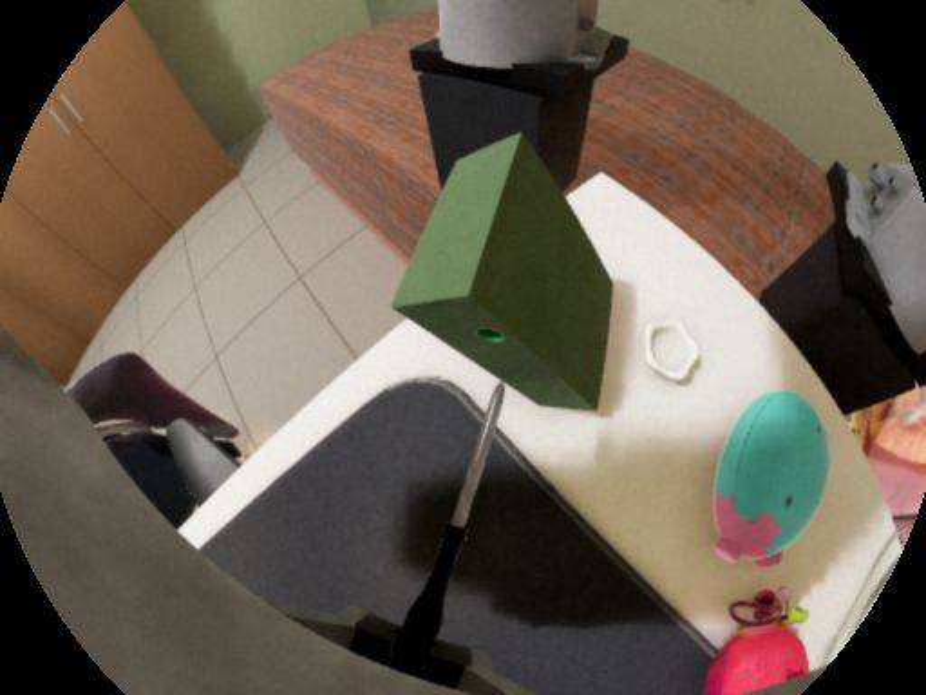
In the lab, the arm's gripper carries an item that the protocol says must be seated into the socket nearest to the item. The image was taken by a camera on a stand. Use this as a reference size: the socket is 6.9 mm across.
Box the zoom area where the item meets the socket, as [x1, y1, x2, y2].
[420, 310, 650, 540]
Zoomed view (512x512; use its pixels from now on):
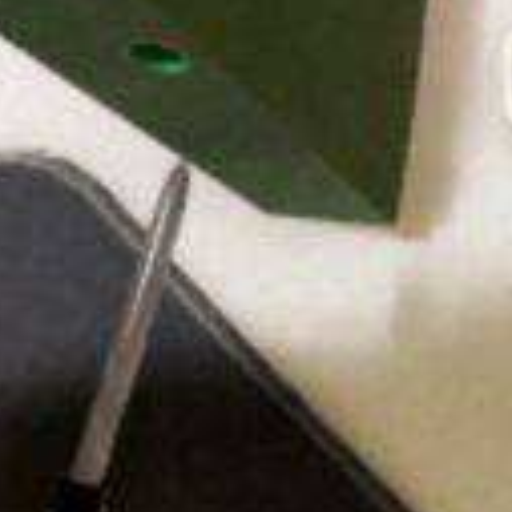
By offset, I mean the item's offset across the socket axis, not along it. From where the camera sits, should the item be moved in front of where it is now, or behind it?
in front
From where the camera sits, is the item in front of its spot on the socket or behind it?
behind
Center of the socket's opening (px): (157, 57)
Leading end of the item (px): (184, 158)
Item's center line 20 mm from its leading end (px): (131, 337)
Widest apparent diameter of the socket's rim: 63 px
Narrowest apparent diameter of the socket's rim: 24 px
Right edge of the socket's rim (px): (188, 65)
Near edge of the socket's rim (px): (159, 45)
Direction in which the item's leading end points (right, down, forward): [0.30, -0.91, 0.29]
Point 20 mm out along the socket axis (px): (107, 236)
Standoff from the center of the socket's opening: 9.2 mm
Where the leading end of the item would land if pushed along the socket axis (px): (204, 82)
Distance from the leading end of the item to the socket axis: 6.6 mm
